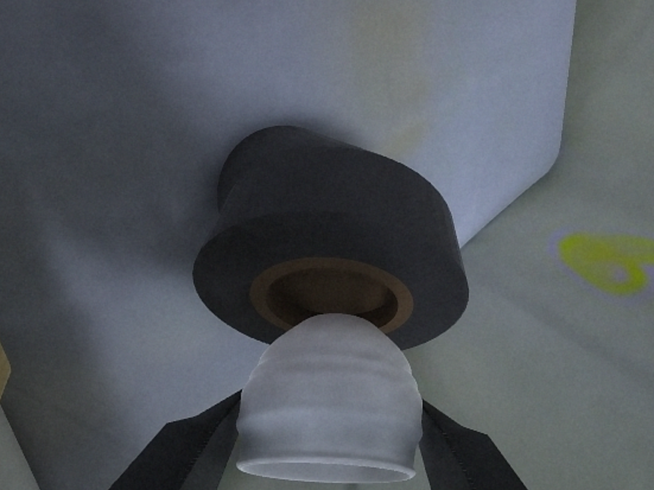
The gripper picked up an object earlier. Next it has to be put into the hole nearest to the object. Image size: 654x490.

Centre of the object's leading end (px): [338, 330]
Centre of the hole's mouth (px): [332, 306]
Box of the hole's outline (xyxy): [265, 268, 398, 335]
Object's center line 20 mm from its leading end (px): [334, 384]
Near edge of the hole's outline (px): [335, 268]
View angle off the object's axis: 66°
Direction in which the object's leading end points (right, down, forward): [0.03, -0.71, 0.71]
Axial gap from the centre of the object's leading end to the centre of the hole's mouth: 10 mm
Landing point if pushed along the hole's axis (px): [340, 308]

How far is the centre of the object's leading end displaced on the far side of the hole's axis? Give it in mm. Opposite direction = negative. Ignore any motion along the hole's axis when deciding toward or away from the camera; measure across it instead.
1

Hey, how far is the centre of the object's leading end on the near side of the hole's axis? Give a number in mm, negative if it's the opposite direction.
-1

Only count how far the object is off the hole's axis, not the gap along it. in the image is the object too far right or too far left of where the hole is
too far right

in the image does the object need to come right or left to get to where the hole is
left

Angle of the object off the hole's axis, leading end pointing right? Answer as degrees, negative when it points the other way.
0
